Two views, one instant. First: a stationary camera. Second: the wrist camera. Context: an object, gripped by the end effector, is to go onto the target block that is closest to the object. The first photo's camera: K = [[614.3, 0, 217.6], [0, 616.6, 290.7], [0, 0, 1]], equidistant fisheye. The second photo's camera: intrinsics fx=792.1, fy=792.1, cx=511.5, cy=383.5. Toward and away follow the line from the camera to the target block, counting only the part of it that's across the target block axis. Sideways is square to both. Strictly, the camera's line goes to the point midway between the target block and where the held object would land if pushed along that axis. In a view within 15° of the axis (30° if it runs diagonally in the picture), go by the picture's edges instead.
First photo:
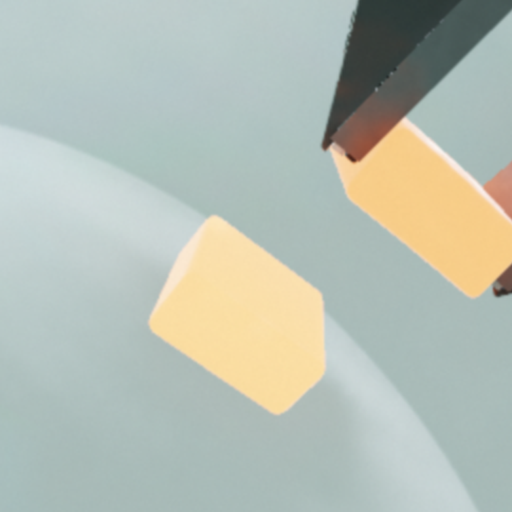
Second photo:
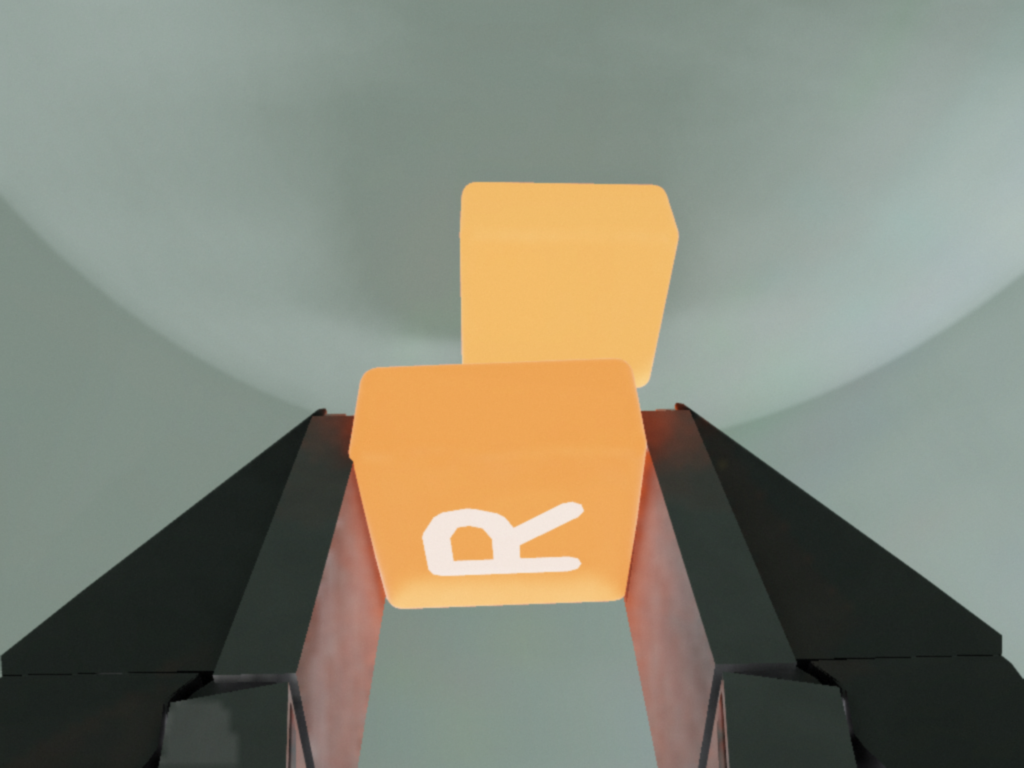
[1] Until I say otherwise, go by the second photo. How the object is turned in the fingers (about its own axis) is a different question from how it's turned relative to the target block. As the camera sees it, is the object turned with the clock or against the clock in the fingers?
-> against
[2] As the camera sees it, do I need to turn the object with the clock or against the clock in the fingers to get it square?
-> with
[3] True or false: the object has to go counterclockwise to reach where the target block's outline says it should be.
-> False.
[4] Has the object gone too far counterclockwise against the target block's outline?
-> Yes
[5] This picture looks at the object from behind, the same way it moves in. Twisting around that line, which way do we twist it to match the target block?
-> Clockwise.
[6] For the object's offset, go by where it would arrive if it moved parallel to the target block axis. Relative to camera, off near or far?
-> Near
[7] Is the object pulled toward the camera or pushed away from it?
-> pulled
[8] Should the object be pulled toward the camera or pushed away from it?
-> pushed
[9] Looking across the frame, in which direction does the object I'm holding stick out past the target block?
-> To the left.
